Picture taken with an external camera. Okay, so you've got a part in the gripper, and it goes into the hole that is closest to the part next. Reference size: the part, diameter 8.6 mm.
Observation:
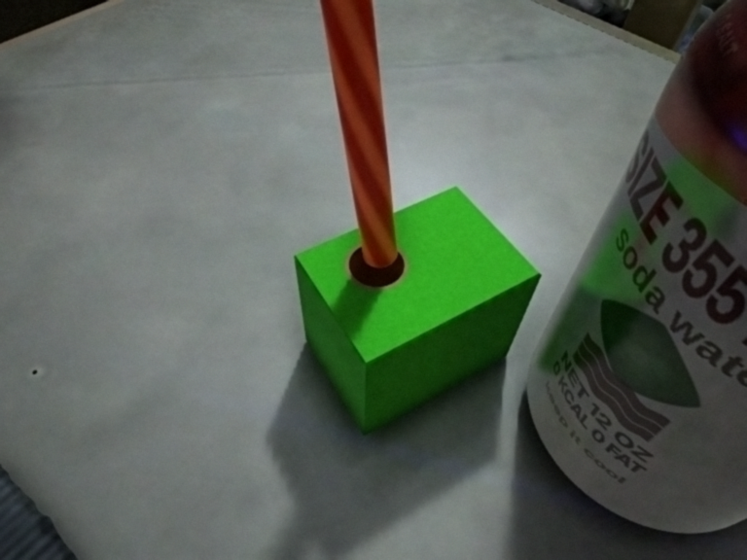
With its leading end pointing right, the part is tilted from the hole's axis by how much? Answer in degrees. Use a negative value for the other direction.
+7

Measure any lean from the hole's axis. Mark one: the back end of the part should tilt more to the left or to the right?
right
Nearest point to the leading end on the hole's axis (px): (376, 262)
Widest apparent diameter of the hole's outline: 55 px
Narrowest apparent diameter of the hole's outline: 43 px
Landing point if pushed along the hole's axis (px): (380, 257)

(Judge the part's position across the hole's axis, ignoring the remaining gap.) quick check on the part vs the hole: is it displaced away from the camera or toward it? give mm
away from the camera, 2.2 mm

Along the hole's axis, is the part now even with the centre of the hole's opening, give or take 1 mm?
Yes
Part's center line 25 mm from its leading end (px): (369, 177)
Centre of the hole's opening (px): (376, 264)
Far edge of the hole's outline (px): (377, 243)
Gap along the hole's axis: 0.0009 m
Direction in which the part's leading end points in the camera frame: [0.10, 0.64, 0.76]

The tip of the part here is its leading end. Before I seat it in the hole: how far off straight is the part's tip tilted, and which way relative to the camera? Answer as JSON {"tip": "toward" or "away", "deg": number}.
{"tip": "toward", "deg": 3}

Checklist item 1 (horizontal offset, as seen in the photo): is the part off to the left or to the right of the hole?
Right

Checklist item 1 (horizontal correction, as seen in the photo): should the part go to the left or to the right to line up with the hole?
Left
